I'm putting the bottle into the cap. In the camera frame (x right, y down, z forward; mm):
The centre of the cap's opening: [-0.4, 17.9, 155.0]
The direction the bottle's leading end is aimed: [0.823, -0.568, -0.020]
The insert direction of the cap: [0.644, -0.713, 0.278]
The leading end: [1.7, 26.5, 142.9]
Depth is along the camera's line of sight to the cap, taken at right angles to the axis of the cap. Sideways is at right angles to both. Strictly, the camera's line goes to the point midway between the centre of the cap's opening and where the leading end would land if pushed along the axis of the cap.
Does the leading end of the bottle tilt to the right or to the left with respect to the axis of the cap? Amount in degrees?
15.0 degrees right
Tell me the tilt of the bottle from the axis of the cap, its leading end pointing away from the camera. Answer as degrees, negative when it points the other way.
-15.9
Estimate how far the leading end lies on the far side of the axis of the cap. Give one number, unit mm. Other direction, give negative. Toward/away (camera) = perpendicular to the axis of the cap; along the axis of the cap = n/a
-9
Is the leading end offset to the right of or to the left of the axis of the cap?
right
